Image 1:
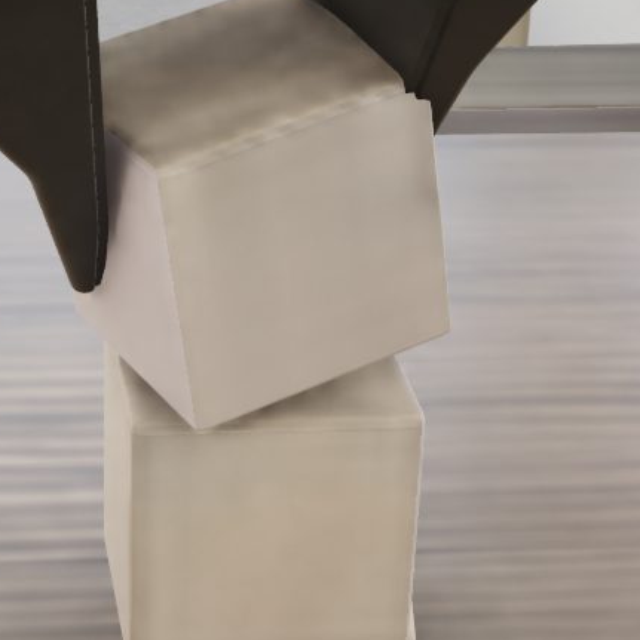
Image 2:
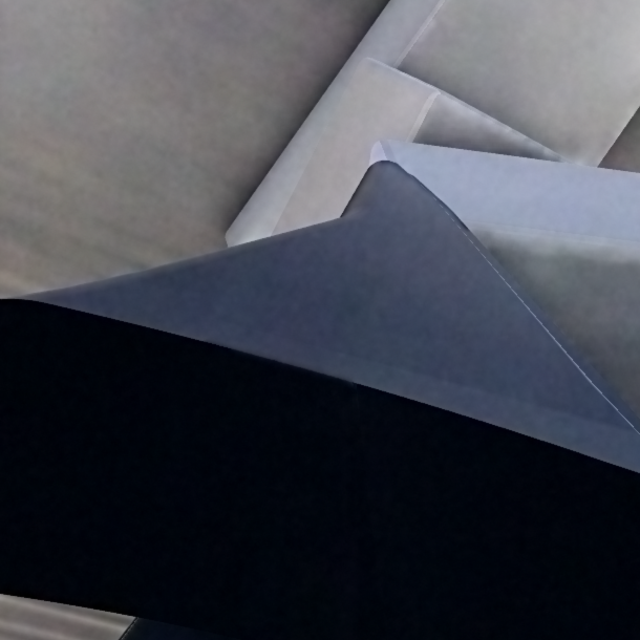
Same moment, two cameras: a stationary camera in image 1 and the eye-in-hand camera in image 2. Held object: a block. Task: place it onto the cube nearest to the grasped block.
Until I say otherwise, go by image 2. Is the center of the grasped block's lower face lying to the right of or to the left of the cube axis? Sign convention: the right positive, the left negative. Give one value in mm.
-0.3
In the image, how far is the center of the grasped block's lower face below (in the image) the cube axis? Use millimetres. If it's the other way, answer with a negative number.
0.4
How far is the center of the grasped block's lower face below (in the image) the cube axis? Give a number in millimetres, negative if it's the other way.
0.4
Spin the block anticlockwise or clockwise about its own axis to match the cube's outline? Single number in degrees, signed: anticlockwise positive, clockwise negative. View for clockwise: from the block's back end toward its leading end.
-20
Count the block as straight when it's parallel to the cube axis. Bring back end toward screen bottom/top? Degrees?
Toward screen bottom, 2°
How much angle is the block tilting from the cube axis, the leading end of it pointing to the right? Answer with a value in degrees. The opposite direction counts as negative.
10
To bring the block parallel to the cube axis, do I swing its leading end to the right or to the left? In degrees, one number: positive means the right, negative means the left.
-10
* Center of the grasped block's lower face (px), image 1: (260, 321)
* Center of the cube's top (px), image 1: (258, 353)
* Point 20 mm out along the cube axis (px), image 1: (266, 173)
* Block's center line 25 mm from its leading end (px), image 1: (229, 101)
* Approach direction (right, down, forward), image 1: [-0.01, 0.89, 0.46]
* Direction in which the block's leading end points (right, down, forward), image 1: [0.14, 0.84, 0.52]
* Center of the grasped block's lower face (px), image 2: (505, 311)
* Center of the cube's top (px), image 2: (495, 293)
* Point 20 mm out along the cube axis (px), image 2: (580, 374)
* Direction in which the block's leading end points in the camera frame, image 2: [-0.21, -0.24, 0.95]
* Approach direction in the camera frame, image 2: [-0.38, -0.25, 0.89]
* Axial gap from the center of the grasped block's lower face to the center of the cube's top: 3.9 mm
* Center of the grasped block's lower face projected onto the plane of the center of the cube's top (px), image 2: (491, 297)
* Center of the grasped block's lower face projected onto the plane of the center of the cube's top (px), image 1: (258, 355)
